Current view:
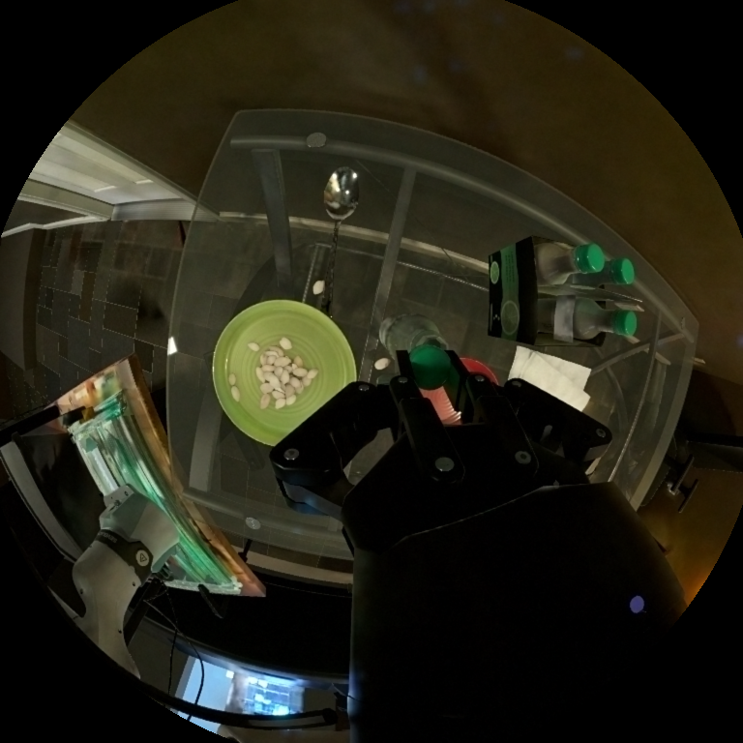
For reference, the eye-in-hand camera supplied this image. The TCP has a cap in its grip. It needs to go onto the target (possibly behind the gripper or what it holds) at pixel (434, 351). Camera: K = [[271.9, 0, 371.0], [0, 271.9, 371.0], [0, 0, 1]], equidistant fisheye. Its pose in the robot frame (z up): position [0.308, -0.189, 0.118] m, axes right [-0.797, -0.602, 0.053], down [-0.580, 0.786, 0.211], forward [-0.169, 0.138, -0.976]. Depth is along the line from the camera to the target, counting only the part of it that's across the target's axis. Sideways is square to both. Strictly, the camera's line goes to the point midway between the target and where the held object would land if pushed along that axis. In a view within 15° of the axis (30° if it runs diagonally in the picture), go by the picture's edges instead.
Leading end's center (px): [425, 364]
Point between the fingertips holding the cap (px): [424, 363]
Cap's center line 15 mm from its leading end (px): [430, 368]
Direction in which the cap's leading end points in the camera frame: [0.01, -0.18, 0.98]
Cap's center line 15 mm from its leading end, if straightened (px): [432, 369]
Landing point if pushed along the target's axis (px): [421, 361]
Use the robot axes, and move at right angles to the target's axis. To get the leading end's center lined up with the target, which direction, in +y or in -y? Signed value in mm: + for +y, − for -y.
-10.6
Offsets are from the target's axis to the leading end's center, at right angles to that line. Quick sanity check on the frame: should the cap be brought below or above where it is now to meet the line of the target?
Above
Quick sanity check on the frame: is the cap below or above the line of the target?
Below
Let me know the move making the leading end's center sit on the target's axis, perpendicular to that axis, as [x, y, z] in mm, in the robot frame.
[-2.8, -10.6, 0.0]
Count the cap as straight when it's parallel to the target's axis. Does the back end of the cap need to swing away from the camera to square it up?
Yes
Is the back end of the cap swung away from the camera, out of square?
No
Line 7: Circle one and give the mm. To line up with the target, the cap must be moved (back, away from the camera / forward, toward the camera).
Back, away from the camera, 4.0 mm
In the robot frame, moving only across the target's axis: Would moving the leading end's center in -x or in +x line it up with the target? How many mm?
-x, 2.8 mm
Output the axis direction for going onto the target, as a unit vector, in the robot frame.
[0.00, 0.00, -1.00]
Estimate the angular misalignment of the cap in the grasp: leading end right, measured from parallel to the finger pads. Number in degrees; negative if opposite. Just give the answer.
1
